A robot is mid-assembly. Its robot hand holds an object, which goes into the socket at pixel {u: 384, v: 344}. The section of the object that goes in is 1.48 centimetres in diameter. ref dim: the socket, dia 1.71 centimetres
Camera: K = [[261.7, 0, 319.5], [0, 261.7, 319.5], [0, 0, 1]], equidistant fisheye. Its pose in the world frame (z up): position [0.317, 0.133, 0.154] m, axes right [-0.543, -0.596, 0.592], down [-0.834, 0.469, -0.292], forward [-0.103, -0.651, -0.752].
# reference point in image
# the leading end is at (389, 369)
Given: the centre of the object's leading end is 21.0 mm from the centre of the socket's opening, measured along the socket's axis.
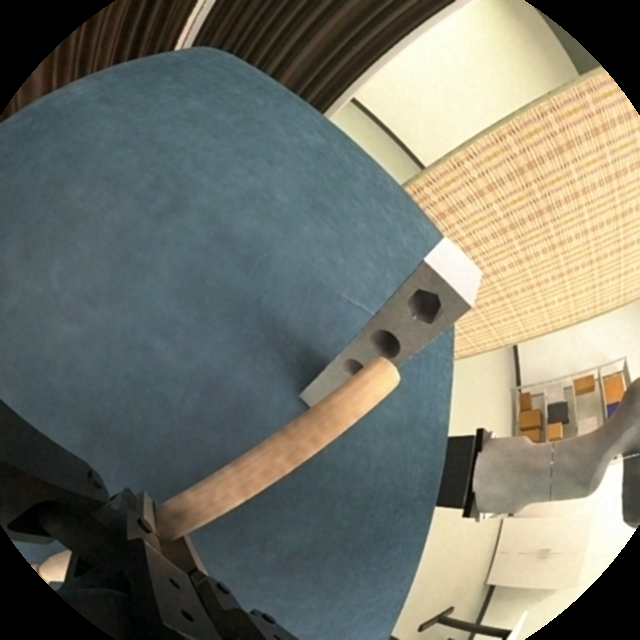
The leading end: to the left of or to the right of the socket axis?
Right
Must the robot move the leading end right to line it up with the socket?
No
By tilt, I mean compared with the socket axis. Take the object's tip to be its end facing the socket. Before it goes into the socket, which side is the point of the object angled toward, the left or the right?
It's angled toward the right.
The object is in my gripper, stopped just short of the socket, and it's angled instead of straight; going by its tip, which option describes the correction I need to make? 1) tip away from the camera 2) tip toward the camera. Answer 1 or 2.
1
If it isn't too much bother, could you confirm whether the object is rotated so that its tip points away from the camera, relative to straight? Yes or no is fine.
No
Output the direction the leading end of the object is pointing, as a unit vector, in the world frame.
[-0.03, -0.93, 0.36]
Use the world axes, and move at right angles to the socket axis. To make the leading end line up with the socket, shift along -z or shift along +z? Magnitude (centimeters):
-z, 1.27 cm
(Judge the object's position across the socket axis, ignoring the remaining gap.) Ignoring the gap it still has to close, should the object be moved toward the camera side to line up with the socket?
No
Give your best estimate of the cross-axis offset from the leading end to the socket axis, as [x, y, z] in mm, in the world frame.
[2.4, 0.0, -12.7]
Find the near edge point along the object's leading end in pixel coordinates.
(393, 362)
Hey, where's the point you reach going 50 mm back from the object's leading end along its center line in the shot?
(290, 446)
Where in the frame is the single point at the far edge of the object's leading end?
(385, 375)
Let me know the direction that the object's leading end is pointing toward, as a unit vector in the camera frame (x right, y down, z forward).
[0.78, -0.52, 0.34]
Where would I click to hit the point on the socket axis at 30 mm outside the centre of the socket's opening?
(354, 382)
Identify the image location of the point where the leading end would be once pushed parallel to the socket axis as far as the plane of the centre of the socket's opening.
(407, 342)
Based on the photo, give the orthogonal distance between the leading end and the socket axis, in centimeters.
1.30 cm
